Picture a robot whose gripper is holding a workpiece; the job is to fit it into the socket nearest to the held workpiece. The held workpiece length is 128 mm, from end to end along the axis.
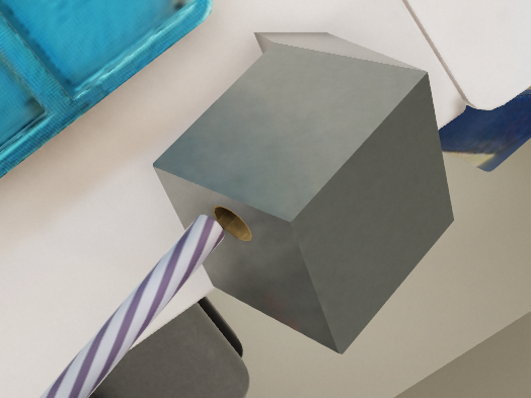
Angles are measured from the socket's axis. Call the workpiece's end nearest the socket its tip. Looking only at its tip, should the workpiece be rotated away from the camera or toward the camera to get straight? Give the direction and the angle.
Toward the camera, 3°

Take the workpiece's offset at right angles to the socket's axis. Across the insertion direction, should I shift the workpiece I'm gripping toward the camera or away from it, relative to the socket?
I should shift it toward the camera.

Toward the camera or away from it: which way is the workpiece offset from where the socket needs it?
Away

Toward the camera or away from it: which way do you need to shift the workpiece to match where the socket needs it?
Toward

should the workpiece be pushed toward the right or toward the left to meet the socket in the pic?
toward the right

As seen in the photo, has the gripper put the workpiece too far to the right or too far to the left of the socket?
It has put it too far to the left.

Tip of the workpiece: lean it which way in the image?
Right

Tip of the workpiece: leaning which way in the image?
Left

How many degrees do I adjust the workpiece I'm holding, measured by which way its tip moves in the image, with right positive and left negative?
2°
